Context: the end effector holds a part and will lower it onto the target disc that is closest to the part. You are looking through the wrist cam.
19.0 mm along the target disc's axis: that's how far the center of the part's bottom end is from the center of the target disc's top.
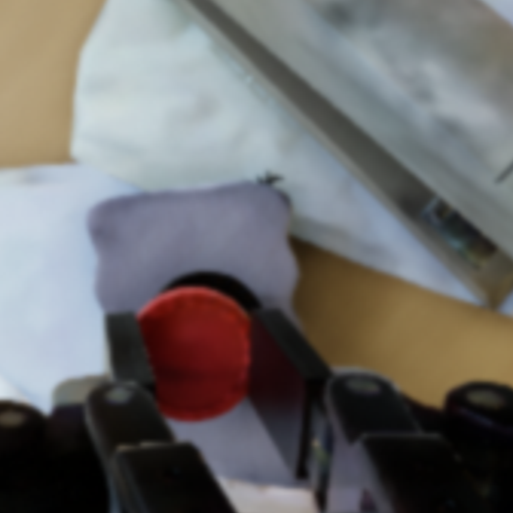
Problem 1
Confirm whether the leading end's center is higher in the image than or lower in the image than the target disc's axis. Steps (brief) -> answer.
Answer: Leading end at (191, 351), target disc at (207, 330)
Gap along the axis ≈ 19.0 mm
Pushed straight on, it lands at (185, 345)
Its miss has a component of 15.1 px toward the bottom of the picture
Scale that way ≈ 3.8 px/mm
Offset = 15.1 / 3.8 = 4.0 mm
=> lower
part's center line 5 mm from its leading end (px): (195, 356)
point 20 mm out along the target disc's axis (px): (215, 334)
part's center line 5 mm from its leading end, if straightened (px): (192, 352)
